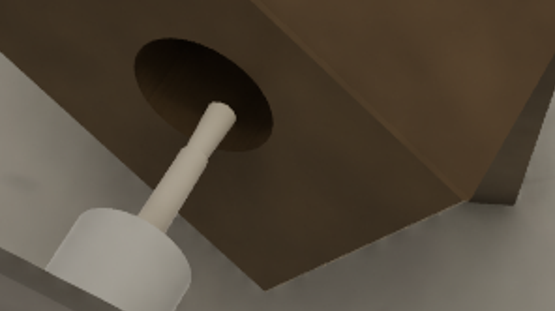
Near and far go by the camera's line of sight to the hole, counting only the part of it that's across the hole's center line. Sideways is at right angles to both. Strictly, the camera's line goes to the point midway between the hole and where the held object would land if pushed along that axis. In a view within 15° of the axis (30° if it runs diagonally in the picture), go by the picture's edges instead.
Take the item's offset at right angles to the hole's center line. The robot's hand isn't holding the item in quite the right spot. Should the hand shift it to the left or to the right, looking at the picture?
It should shift it to the left.

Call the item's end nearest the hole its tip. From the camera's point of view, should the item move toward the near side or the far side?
Toward the far side.
